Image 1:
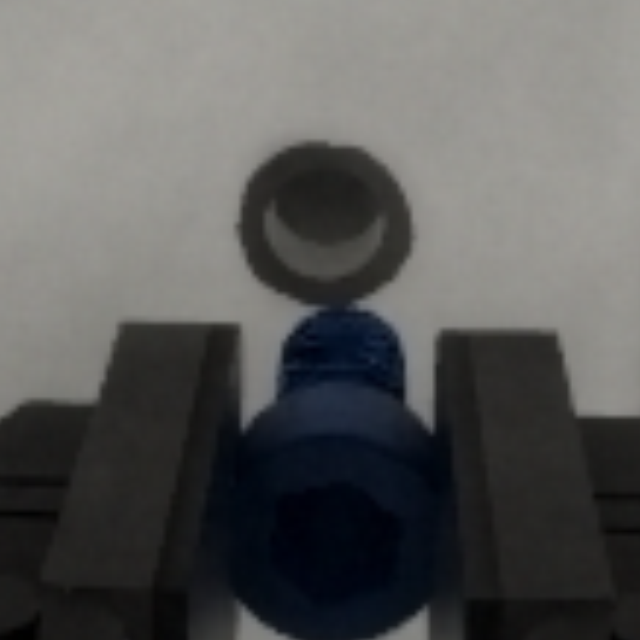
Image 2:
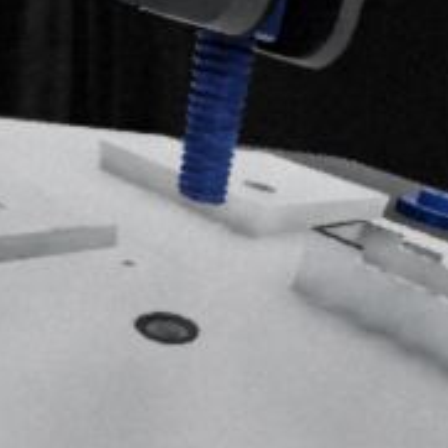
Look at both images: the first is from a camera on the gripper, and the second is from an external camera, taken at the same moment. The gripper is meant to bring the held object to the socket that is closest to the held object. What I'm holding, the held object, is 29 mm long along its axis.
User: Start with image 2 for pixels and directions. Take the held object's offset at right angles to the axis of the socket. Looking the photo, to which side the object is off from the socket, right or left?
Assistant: Right
